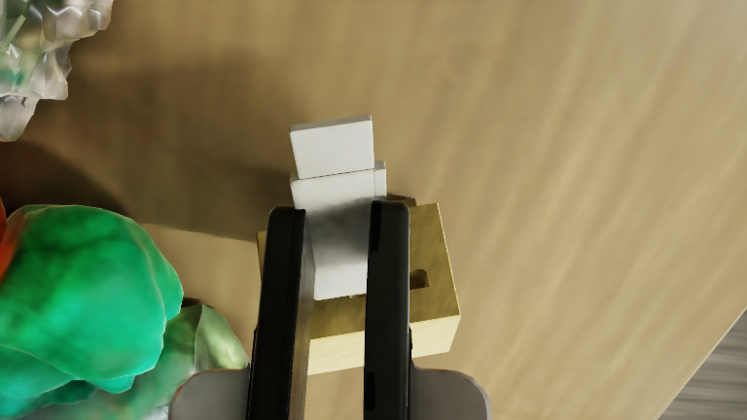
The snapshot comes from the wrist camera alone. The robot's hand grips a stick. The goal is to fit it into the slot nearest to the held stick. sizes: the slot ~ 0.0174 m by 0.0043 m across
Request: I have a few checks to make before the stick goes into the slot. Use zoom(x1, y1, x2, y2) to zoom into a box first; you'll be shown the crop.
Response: zoom(210, 130, 500, 420)
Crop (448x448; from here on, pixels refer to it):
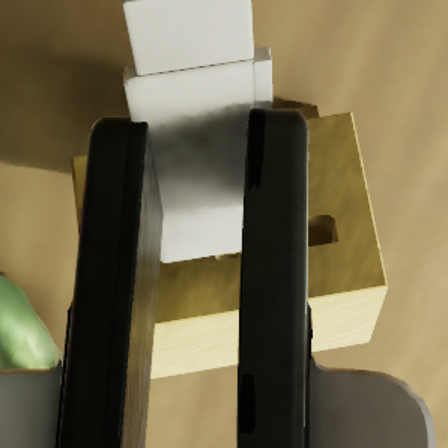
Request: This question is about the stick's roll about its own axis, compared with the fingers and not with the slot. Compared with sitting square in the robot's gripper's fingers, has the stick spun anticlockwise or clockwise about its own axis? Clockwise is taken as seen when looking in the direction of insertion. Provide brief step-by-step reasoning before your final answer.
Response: Across its leading end, its midline runs from (159, 258) to (272, 241)
Square in the fingers, that would run from (159, 248) to (273, 251)
So it's rolled about 11° anticlockwise
Final answer: Anticlockwise
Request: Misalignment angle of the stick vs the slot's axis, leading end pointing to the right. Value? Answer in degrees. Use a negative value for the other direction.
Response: -1
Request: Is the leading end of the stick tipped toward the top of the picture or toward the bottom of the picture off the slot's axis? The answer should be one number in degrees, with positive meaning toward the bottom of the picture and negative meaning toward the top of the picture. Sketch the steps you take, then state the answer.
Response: Leading end at (216, 249)
50 mm back along its center line: (191, 25)
If it were straight, that would be at (181, 117)
The difference has a component of 96.0 px toward the top of the picture
At about 9.67 px/mm, that's 96.0 / 9.67 = 9.9 mm
Its rear end leans asin(9.9 / 50) = 11° that way, so its leading end points toward the bottom of the picture
Final answer: +11
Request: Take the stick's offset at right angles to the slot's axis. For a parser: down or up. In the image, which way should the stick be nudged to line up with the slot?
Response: up
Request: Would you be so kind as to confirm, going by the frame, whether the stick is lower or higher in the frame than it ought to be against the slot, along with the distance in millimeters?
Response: Lower, 3.2 mm
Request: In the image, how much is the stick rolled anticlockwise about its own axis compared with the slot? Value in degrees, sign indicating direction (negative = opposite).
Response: 0
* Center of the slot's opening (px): (274, 237)
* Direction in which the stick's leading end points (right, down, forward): [0.02, 0.53, 0.85]
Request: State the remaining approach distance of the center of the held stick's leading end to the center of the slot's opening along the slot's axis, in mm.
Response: Unclear from nearly end-on: roughly 1 to 18 mm. A side view would settle it.
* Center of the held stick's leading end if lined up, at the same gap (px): (274, 226)
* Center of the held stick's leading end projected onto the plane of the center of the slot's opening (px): (219, 260)
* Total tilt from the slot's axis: 11 degrees
